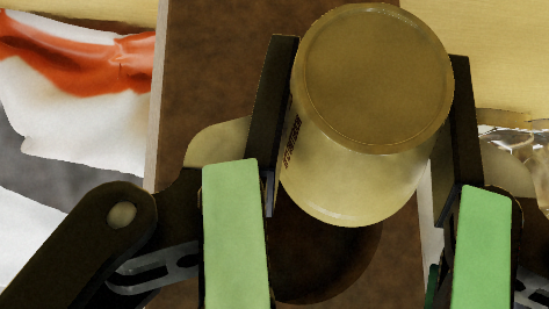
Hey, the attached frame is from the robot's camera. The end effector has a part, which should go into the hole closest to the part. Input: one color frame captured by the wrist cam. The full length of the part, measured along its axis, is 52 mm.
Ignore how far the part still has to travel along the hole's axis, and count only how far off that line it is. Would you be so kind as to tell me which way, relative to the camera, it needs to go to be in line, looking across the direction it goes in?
Toward the camera

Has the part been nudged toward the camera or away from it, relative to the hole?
Away from it

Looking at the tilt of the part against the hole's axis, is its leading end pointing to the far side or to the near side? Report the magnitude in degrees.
Far side, 11 degrees

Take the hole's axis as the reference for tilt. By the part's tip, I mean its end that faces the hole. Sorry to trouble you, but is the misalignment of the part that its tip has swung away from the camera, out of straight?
Yes
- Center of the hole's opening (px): (307, 205)
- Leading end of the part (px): (350, 143)
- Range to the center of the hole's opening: 19.6 cm
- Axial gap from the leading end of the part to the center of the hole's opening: 1.74 cm
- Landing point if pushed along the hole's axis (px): (330, 152)
